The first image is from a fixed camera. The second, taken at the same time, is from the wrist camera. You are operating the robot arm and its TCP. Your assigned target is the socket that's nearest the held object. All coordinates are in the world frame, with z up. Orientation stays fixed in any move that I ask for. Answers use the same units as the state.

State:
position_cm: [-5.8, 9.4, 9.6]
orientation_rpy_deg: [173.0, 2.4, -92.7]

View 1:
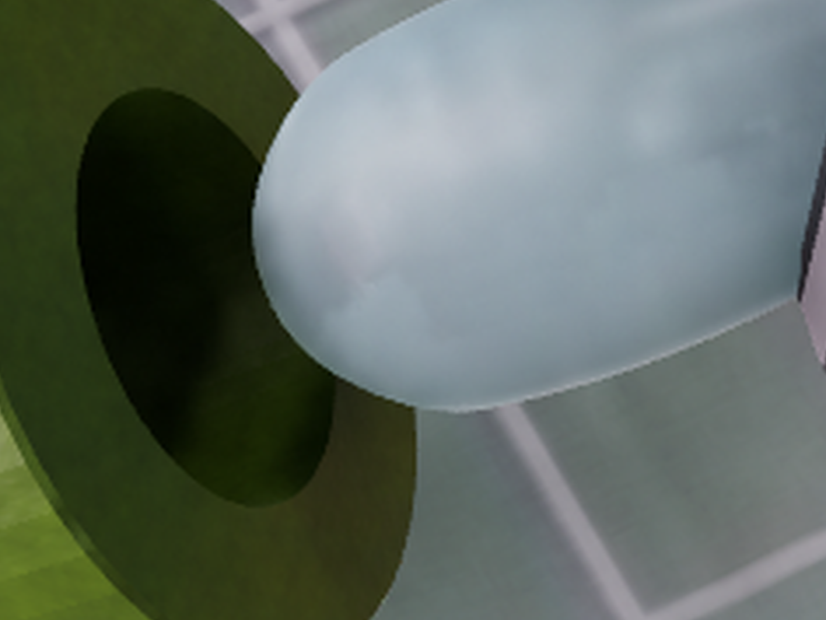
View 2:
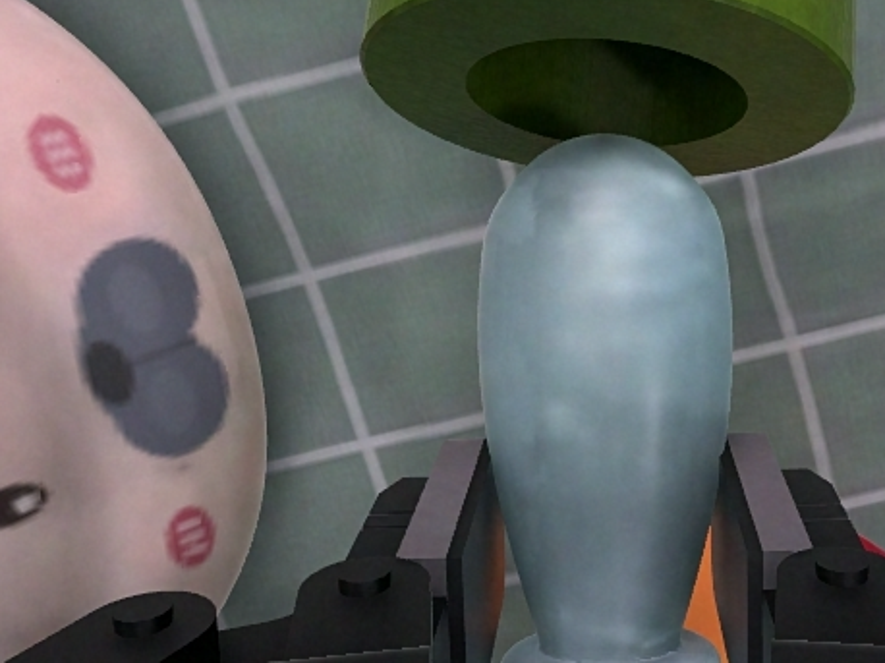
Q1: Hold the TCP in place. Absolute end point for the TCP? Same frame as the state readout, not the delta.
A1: [-5.8, 9.4, 9.6]
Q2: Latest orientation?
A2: [173.0, 2.4, -92.7]
